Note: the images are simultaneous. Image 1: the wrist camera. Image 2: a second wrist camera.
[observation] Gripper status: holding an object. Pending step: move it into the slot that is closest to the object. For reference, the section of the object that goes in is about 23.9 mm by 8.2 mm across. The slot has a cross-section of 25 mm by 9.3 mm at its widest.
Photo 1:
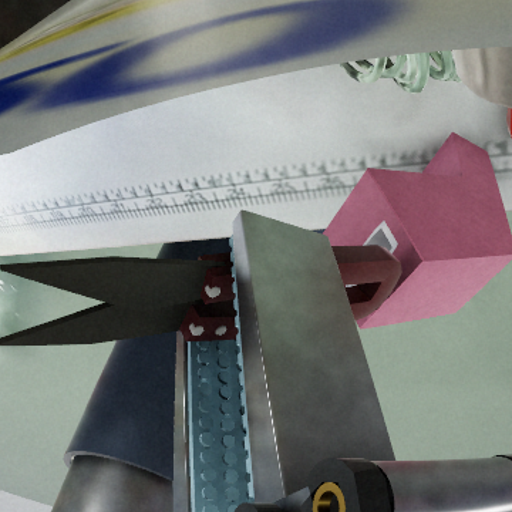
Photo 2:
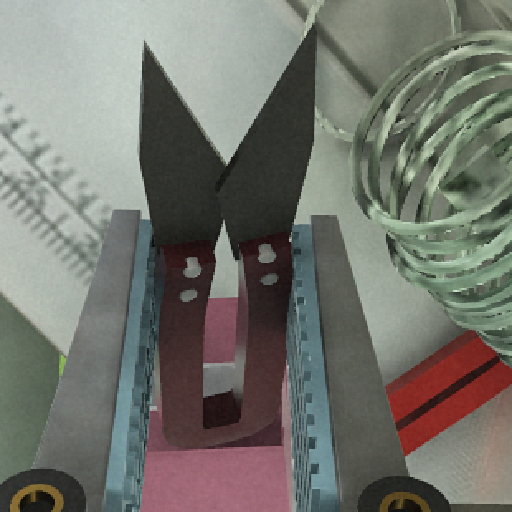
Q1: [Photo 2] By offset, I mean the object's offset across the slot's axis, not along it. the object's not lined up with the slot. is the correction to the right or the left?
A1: to the left

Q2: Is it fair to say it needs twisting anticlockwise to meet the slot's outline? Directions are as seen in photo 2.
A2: No

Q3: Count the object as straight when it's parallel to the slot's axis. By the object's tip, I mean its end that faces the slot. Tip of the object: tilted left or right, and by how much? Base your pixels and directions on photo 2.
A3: Left by 5°

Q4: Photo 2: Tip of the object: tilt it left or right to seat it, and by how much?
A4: Right by 5°

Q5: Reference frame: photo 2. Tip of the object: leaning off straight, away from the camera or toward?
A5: Away

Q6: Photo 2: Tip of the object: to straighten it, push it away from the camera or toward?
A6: Toward

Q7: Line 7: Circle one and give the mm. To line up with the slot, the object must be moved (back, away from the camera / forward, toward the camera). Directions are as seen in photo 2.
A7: Back, away from the camera, 14.0 mm

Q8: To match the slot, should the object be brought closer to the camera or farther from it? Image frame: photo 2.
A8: Farther

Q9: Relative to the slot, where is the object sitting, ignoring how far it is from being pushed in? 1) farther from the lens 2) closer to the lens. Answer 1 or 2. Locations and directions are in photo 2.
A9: 2

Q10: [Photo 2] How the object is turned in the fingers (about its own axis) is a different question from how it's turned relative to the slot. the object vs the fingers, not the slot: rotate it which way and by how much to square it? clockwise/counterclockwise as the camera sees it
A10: clockwise, 14°

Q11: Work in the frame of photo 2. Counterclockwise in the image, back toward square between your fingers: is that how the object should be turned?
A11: No
